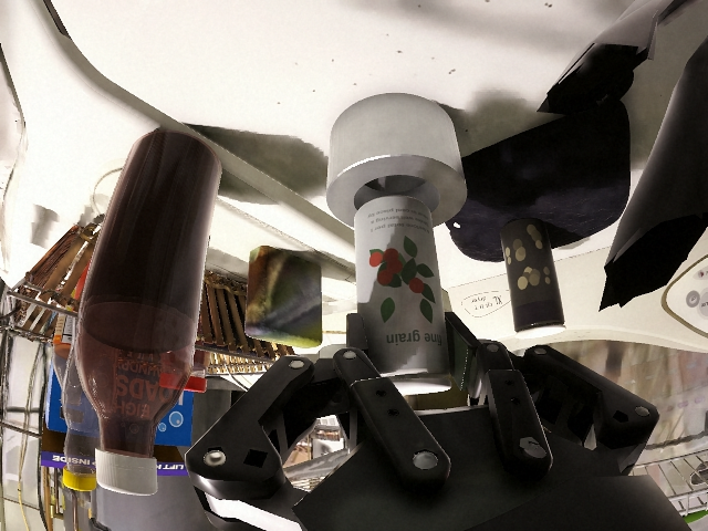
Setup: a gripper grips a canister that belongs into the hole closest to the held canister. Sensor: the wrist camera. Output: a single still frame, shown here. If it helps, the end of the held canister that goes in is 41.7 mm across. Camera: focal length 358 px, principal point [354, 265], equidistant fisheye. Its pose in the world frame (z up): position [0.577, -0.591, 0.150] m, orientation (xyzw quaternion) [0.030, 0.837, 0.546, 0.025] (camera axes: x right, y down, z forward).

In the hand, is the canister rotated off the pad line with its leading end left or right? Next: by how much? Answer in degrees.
Right, 1°
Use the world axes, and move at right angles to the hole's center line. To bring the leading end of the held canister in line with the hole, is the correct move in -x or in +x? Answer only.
-x
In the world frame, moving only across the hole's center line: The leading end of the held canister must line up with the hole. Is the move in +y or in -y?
-y
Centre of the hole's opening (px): [397, 201]
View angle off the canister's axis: 58°
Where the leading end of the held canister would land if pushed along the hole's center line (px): [392, 210]
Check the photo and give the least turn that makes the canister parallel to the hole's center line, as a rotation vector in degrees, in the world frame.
[-1, 1, 0]
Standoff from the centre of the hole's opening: 3.4 mm
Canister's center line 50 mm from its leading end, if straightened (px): [396, 304]
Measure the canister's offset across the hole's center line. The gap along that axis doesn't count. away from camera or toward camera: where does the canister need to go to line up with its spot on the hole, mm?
toward camera, 8.1 mm
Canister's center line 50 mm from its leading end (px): [398, 304]
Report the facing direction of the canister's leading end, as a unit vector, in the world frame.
[0.02, 0.01, -1.00]
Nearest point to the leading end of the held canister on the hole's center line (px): [397, 207]
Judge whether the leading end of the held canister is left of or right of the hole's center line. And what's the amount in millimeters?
Left, 2.8 mm
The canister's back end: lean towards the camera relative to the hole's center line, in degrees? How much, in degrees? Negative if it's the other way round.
0
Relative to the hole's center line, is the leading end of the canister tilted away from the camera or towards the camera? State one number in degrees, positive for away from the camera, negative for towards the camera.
0
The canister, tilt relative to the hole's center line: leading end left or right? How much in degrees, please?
Left, 1°
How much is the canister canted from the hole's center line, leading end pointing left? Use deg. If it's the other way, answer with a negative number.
1
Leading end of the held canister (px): [392, 215]
